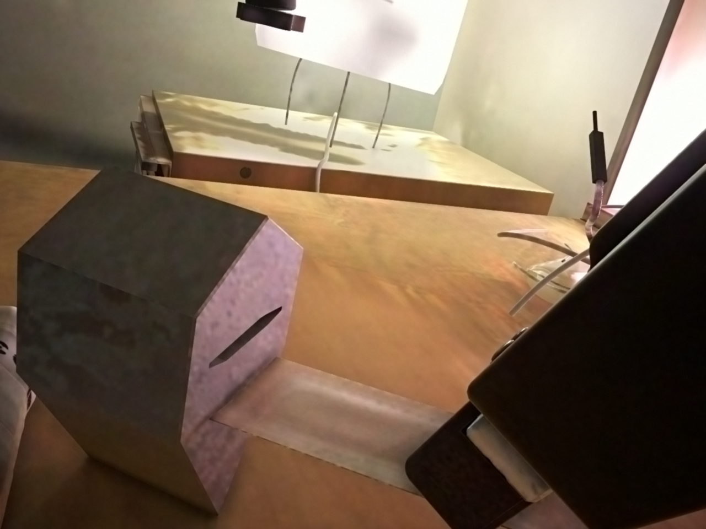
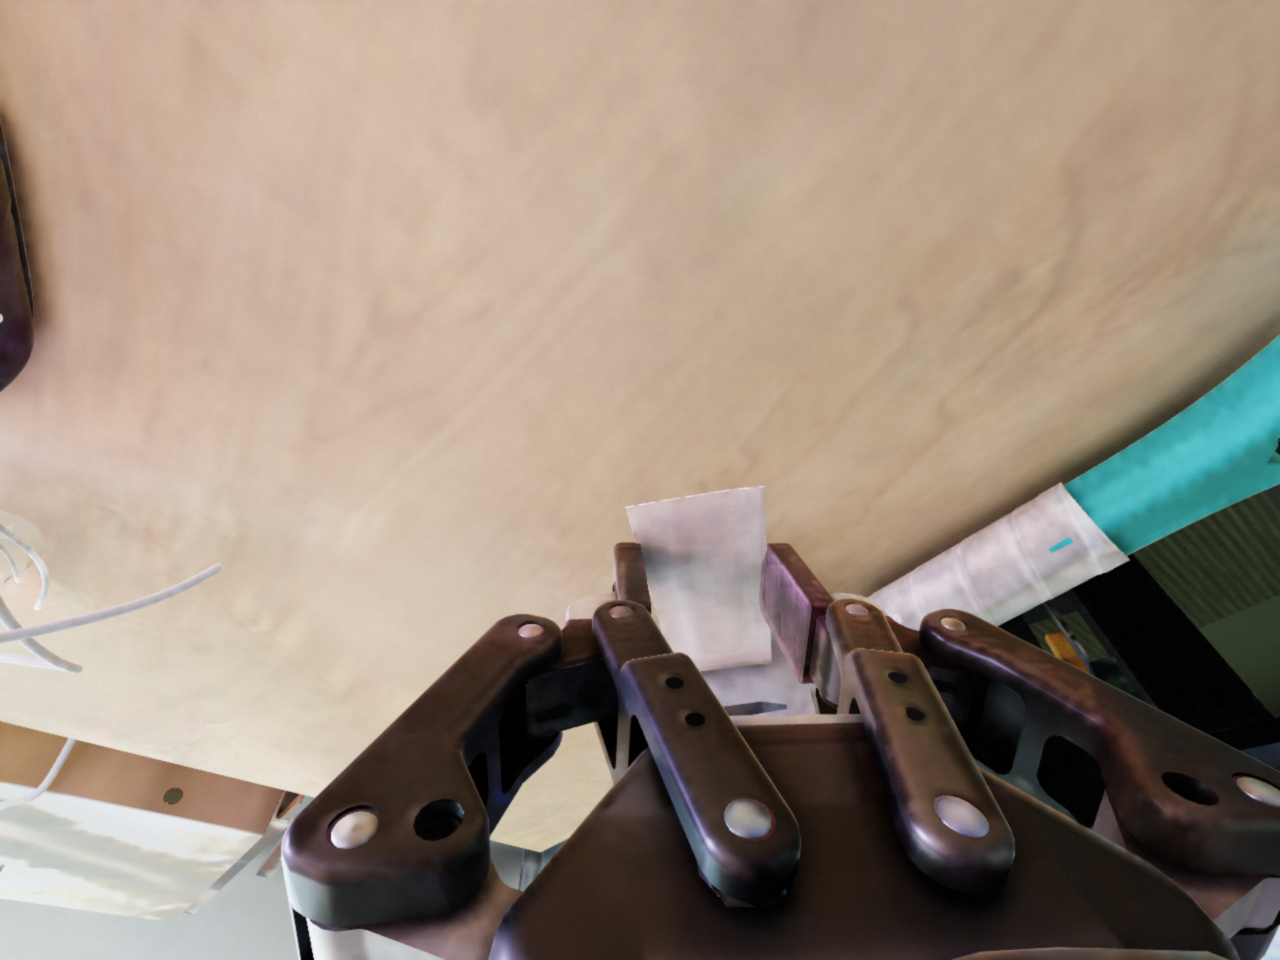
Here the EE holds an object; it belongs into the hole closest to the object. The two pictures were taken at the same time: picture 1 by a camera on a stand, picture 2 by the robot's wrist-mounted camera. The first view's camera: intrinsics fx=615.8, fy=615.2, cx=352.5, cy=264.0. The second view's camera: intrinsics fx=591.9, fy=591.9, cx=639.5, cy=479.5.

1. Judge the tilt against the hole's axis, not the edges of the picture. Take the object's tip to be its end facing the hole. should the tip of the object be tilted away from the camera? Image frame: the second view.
no

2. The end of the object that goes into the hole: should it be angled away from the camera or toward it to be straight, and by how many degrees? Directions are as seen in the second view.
Toward the camera, 5°
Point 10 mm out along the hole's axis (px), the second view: (727, 697)
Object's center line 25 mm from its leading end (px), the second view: (717, 634)

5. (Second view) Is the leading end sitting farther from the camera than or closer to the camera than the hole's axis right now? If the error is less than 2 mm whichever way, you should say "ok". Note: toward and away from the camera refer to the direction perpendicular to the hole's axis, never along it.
Farther
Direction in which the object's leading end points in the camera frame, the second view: [0.18, 0.68, 0.71]
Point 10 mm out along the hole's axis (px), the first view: (282, 347)
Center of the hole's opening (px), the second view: (730, 712)
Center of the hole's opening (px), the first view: (249, 334)
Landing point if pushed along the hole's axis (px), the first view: (241, 384)

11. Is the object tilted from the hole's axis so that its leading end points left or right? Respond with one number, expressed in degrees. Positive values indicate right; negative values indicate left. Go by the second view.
-1

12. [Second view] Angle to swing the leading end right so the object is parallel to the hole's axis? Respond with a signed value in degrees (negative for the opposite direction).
1
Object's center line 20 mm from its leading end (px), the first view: (311, 408)
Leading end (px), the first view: (245, 386)
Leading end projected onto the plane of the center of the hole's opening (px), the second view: (723, 670)
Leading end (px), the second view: (722, 668)
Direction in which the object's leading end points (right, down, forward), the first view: [-0.92, -0.24, 0.30]

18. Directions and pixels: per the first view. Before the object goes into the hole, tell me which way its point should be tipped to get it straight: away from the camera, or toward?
Toward

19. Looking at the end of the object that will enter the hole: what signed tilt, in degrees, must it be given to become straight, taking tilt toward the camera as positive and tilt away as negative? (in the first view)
4°

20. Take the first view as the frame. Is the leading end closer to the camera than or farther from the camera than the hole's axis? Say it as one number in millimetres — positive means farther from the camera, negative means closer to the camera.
9.8

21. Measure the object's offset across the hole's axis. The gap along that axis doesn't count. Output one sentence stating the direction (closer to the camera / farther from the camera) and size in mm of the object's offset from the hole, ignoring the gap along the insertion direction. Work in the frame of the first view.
The object is 9.8 mm farther from the camera.
